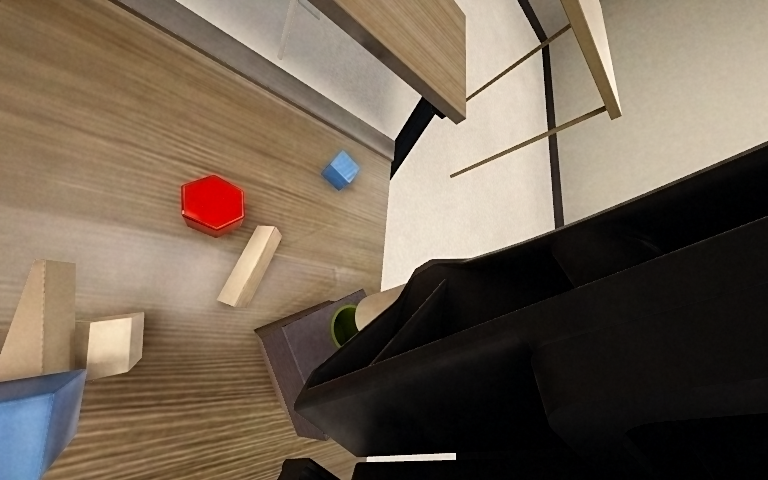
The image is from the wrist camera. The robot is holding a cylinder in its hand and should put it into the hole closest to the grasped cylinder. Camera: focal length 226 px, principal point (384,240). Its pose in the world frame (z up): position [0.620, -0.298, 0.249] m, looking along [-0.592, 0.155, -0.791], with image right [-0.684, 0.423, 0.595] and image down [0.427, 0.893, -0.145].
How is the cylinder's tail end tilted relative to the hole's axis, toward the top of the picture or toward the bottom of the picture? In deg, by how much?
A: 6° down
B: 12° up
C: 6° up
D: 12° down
A
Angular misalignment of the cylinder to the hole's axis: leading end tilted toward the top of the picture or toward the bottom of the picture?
up
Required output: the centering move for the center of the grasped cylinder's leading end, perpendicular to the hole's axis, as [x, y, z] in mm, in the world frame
[-2.5, 2.7, 0.0]
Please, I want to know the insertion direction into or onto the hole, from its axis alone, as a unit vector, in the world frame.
[0.27, 0.24, -0.93]
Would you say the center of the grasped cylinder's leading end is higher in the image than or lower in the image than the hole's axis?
higher
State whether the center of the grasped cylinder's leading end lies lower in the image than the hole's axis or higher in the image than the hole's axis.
higher
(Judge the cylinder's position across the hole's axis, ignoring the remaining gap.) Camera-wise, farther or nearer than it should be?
Nearer
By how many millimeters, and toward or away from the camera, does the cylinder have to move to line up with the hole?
3.3 mm away from the camera.
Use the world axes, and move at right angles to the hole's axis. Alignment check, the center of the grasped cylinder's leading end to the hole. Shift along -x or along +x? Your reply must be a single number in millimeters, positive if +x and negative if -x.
-2.5
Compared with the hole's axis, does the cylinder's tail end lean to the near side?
yes
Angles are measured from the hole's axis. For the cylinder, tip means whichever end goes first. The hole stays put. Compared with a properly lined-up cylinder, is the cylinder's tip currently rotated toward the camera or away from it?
The tip is rotated 10° away from the camera.
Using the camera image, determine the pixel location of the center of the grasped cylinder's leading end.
(373,316)
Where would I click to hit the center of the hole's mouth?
(352,328)
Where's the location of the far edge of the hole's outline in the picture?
(367,321)
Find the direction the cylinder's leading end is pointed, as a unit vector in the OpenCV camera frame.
[-0.55, 0.36, 0.75]
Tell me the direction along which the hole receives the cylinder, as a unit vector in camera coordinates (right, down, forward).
[-0.64, 0.46, 0.61]
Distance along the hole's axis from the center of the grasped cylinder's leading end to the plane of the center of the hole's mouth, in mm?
32.4 mm
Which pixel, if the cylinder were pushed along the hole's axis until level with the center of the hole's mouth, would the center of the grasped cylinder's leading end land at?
(348,327)
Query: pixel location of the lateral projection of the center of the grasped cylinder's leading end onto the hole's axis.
(377,317)
